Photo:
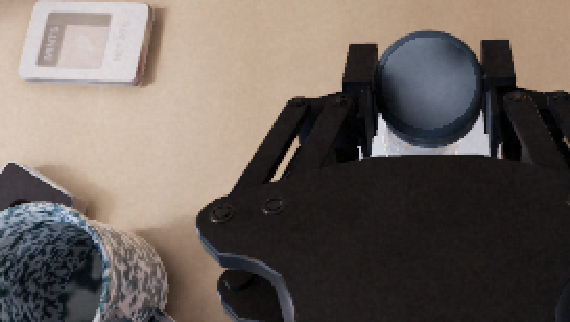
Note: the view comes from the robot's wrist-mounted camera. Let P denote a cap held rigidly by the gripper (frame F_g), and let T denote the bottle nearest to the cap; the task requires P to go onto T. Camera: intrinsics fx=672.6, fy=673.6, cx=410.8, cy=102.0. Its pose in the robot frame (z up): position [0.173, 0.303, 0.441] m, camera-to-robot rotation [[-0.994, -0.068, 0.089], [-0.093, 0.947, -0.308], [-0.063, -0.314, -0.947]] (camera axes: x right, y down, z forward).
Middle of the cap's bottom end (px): (430, 96)
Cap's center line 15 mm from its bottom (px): (428, 84)
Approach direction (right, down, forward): [0.06, 0.31, 0.95]
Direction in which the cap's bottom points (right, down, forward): [0.07, 0.21, 0.98]

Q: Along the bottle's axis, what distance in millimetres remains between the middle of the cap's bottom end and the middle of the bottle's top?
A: Unclear at this size: probably 45 to 72 mm. A closer look would settle it.
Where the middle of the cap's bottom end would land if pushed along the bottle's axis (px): (436, 146)
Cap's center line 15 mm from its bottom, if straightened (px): (428, 78)

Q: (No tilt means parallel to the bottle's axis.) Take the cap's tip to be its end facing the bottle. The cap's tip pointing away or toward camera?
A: away

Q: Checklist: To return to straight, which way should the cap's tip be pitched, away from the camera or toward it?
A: The tip should be pitched 6° toward the camera.

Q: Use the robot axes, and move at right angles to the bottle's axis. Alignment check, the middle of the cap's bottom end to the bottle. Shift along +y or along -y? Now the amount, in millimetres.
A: -y, 9 mm

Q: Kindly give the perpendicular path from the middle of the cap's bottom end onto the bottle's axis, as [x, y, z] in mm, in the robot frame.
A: [7.5, -8.9, 0.0]

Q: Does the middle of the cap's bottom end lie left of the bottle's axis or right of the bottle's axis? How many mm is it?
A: Right, 5 mm

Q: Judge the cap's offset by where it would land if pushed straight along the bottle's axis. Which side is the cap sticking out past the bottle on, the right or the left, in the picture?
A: right

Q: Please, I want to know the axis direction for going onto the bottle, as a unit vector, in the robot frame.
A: [0.00, 0.00, -1.00]

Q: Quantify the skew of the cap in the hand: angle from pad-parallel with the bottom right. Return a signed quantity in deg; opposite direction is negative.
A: 0

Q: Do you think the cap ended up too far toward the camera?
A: Yes

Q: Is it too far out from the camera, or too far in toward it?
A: Too far in toward the camera, 10 mm.
